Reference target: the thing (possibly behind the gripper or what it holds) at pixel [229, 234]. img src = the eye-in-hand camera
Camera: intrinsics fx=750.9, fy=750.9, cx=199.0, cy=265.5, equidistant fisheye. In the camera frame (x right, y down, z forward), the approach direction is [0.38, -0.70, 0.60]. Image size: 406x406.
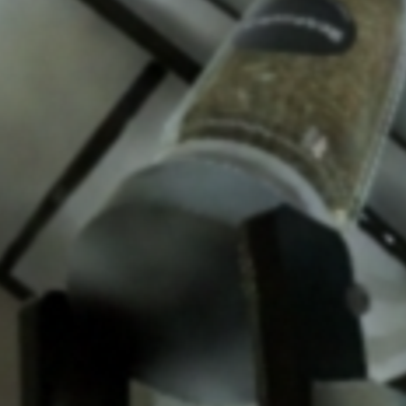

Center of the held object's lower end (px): (209, 267)
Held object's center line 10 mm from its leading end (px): (191, 303)
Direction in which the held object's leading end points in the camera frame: [0.32, -0.60, 0.73]
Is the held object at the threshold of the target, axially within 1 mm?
No
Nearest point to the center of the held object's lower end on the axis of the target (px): (211, 268)
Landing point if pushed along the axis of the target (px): (227, 233)
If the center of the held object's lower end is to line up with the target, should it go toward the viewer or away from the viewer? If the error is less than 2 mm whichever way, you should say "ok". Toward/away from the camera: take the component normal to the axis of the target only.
ok
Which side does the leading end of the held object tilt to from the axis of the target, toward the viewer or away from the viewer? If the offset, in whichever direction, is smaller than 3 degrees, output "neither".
Away
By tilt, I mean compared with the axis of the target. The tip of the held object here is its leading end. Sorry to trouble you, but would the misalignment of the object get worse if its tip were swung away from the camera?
Yes
